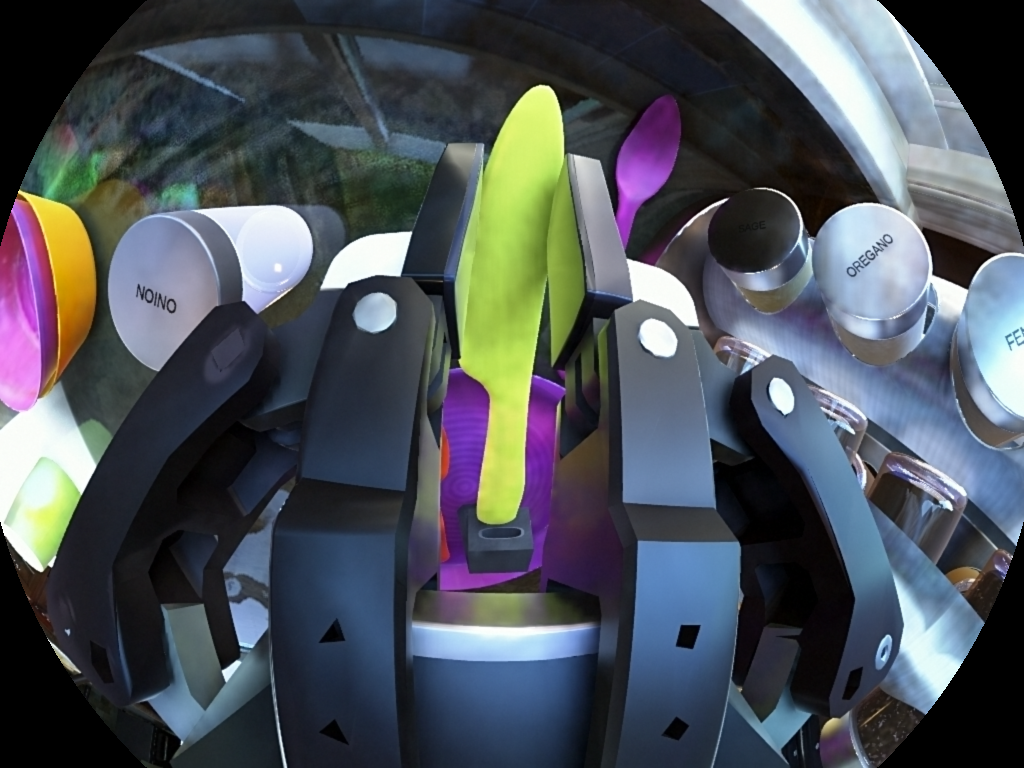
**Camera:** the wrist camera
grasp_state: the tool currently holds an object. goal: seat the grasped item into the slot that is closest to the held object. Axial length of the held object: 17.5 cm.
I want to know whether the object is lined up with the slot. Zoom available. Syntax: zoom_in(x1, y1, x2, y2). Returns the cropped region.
zoom_in(400, 380, 570, 550)
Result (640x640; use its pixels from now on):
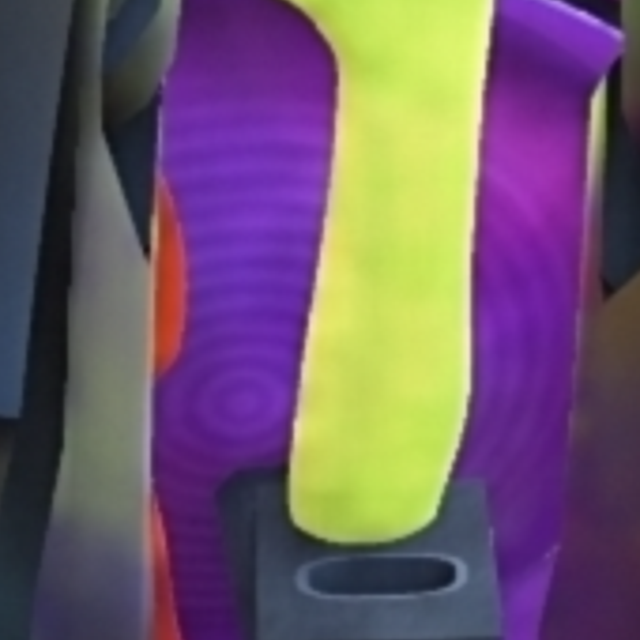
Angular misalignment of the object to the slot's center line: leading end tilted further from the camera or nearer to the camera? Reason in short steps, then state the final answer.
If it were straight, the object would be seen about 30° from end-on
It's seen about 25° from end-on
Its back end leans 30 - 25 = 5° nearer to the camera, so its leading end points further from the camera
Answer: Further
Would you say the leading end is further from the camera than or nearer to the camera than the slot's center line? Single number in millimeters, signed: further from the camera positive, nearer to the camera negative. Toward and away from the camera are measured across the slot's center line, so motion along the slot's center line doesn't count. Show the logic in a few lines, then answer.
Leading end at (363, 535), slot at (382, 576)
Gap along the axis ≈ 10.2 mm
Pushed straight in, it lands at (360, 571)
Its miss has a component of 2.5 px further from the camera
Scale that way ≈ 6.17 px/mm
Offset = 2.5 / 6.17 = 0.4 mm
Answer: 0.4
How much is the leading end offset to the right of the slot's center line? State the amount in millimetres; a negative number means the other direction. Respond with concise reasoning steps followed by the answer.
Leading end at (363, 535), slot at (382, 576)
Gap along the axis ≈ 10.2 mm
Pushed straight in, it lands at (360, 571)
Its miss has a component of 22.1 px to the left
Scale that way ≈ 7.2 px/mm
Offset = 22.1 / 7.2 = 3.1 mm
Answer: -3.1
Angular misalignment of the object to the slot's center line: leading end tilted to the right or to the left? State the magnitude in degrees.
Left, 1°
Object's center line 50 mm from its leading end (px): (383, 336)
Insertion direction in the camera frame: [-0.07, 0.78, 0.62]
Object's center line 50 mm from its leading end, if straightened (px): (383, 301)
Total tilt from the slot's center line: 5°
